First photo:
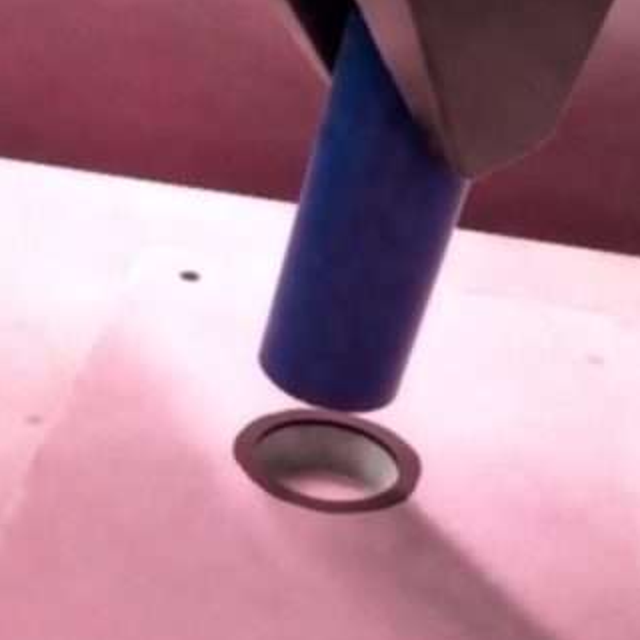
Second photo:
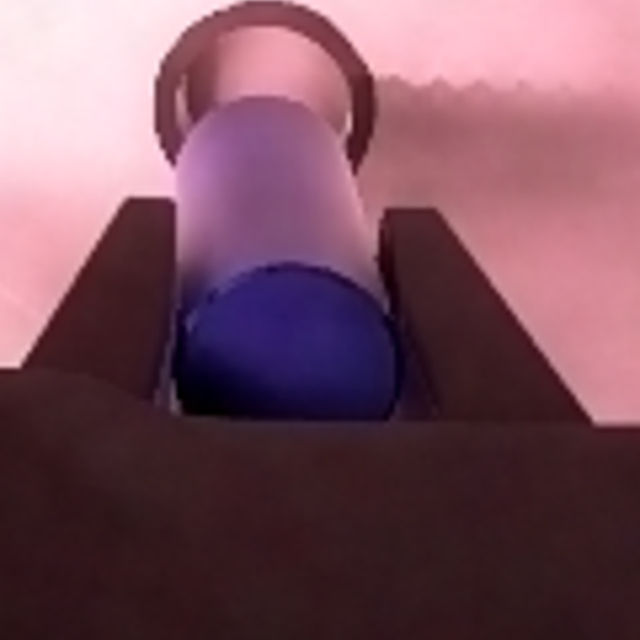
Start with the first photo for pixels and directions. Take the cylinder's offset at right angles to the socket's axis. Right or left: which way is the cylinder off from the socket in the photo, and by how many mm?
Left, 2 mm

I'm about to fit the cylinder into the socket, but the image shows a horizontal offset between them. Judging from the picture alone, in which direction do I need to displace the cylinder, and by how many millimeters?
Right, 2 mm.

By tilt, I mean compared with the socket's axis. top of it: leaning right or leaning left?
right

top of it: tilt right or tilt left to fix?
left

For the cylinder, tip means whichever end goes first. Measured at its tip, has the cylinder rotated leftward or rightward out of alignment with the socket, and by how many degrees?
Leftward, 7°

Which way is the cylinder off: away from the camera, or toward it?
toward
